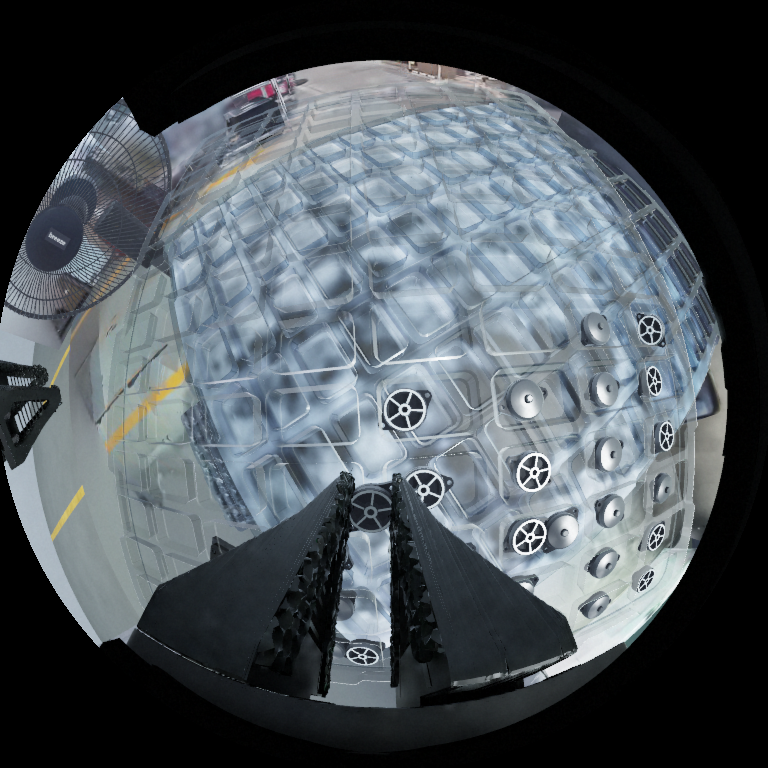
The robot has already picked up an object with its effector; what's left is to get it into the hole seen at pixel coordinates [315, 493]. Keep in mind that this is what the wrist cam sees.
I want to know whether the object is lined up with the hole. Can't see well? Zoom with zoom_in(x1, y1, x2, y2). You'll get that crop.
zoom_in(270, 330, 600, 660)
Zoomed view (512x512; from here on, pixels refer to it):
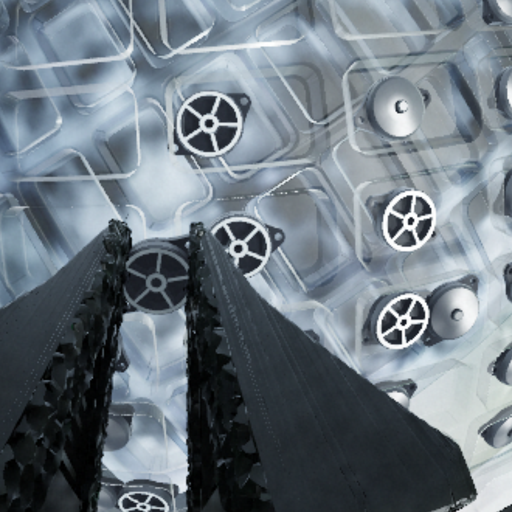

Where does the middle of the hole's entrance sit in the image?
[70, 253]

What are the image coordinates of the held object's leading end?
[157, 272]

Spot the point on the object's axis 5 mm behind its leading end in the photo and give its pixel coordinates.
[156, 280]

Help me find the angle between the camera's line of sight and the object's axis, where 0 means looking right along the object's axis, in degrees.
22°

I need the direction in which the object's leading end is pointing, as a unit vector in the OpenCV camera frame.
[0.01, 0.08, 1.00]

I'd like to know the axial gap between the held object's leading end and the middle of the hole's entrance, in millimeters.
5.1 mm

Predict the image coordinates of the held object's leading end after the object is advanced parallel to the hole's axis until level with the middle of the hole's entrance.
[160, 267]

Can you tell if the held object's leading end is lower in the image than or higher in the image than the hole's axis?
Lower

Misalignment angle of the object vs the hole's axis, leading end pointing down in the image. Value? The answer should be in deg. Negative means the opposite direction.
-5

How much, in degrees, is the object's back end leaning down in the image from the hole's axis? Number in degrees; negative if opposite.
5

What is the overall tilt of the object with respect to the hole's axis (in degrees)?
7°
